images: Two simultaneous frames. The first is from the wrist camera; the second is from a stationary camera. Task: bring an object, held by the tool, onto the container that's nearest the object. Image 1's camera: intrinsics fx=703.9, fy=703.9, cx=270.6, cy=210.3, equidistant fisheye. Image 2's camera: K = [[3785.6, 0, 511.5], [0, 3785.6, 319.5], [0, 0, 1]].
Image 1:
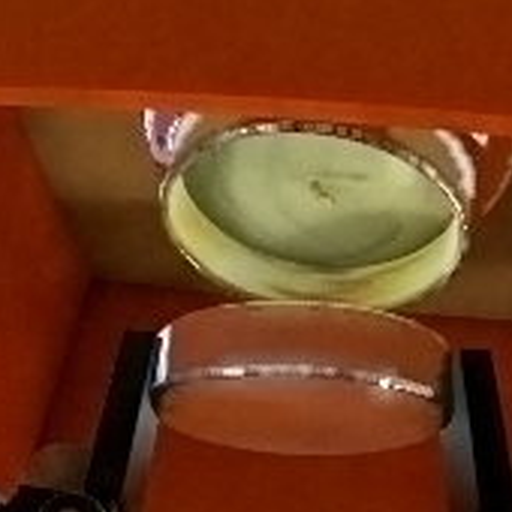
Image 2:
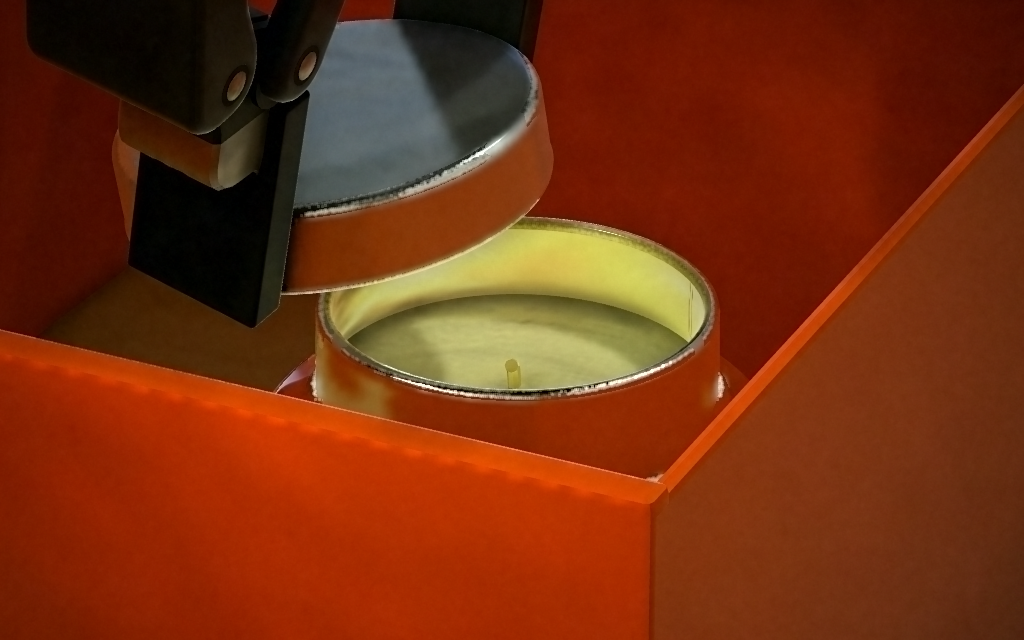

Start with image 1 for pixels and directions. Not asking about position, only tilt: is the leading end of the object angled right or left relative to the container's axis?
left
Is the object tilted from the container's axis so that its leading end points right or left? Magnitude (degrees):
left, 6°
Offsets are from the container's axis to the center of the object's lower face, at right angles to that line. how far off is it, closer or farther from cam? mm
farther, 30 mm
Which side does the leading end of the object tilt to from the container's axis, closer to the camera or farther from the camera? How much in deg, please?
closer, 6°
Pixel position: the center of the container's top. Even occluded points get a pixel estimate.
(311, 239)
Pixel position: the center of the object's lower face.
(302, 362)
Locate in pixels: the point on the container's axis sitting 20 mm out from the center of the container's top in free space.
(295, 332)
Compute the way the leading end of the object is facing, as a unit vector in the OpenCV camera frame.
[0.06, -0.85, 0.53]
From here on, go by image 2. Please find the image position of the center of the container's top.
(517, 300)
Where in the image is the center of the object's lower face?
(339, 191)
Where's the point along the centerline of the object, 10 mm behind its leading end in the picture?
(328, 130)
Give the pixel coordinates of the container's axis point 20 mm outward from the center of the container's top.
(518, 174)
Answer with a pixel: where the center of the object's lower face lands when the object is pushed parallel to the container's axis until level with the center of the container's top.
(340, 257)
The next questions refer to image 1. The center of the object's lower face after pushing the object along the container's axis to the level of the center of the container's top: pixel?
(308, 318)
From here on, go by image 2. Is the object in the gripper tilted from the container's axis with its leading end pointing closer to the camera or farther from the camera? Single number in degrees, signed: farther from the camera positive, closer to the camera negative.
2
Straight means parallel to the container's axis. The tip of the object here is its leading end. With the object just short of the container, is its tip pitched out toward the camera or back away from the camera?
Back away from the camera
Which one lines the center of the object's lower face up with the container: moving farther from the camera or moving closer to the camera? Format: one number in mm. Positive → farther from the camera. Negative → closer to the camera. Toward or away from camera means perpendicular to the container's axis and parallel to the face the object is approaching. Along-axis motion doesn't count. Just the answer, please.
-14
